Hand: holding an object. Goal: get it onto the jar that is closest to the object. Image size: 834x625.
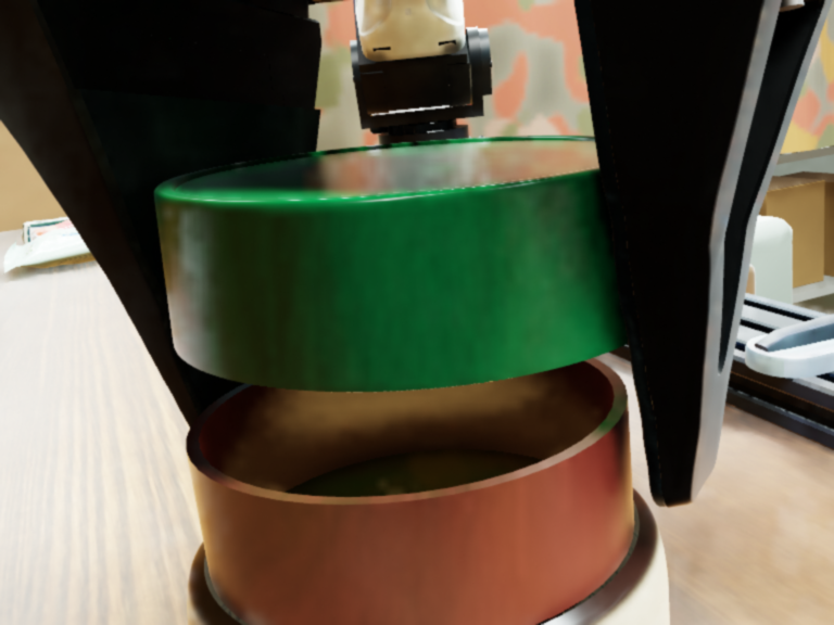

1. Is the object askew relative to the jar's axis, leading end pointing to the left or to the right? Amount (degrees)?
Left, 1.6 deg

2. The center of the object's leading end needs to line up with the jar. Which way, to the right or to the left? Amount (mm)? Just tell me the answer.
Left, 3.3 mm

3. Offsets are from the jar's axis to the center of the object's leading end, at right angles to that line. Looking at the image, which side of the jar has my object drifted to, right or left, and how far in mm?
Right, 3.3 mm

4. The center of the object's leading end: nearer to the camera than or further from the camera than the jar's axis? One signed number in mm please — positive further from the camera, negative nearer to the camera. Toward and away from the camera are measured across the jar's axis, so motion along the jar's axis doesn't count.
6.7

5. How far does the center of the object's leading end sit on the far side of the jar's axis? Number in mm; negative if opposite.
6.7

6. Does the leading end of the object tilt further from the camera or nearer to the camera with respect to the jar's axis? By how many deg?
Further, 0.2 deg
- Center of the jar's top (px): [405, 401]
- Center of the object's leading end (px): [419, 308]
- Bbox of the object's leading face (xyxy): [174, 256, 666, 393]
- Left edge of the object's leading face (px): [179, 328]
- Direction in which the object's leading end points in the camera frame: [0.08, 0.96, 0.26]
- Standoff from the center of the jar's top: 11.1 mm
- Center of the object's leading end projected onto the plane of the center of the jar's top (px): [427, 382]
